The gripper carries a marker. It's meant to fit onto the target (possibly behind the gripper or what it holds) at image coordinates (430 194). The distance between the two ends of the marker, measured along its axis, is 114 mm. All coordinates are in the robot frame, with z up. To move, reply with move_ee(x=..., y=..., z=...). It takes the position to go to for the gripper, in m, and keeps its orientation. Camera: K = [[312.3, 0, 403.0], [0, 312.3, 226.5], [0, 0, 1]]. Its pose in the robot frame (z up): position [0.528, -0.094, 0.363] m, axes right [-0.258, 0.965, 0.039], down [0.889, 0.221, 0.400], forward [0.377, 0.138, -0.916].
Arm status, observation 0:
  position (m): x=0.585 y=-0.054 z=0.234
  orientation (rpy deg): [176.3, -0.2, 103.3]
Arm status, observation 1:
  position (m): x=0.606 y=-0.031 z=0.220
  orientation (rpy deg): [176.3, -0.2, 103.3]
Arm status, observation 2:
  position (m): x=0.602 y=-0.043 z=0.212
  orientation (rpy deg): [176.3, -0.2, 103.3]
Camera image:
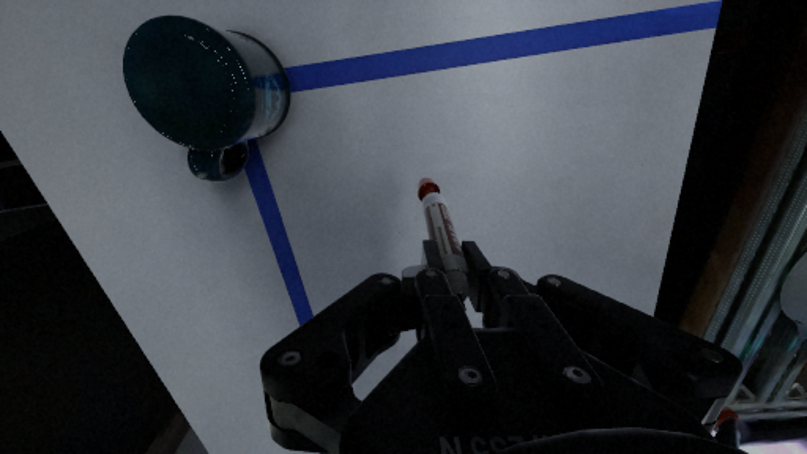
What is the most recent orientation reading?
[176.3, -0.2, 103.3]
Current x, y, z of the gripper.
x=0.602 y=-0.043 z=0.212
